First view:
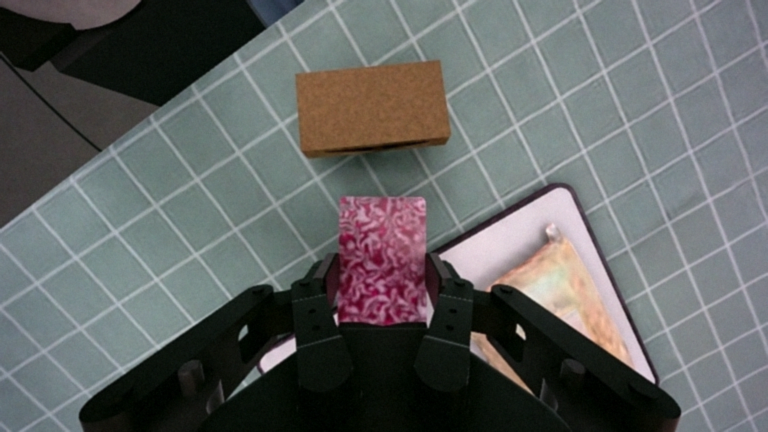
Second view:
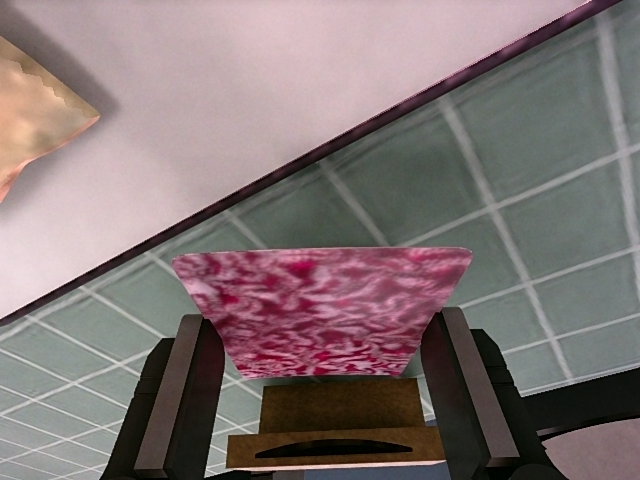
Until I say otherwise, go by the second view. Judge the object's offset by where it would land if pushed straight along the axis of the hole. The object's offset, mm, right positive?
-1.1 mm
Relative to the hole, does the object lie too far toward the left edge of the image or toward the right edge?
It lies too far toward the left edge.
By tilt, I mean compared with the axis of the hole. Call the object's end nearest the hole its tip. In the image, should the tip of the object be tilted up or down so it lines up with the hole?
up
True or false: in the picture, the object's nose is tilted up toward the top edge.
False
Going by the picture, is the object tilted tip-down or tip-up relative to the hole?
tip-down
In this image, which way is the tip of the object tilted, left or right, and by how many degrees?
Left, 6 degrees
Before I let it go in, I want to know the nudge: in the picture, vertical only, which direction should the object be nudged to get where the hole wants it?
Down
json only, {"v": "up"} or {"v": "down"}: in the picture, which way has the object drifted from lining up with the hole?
{"v": "up"}
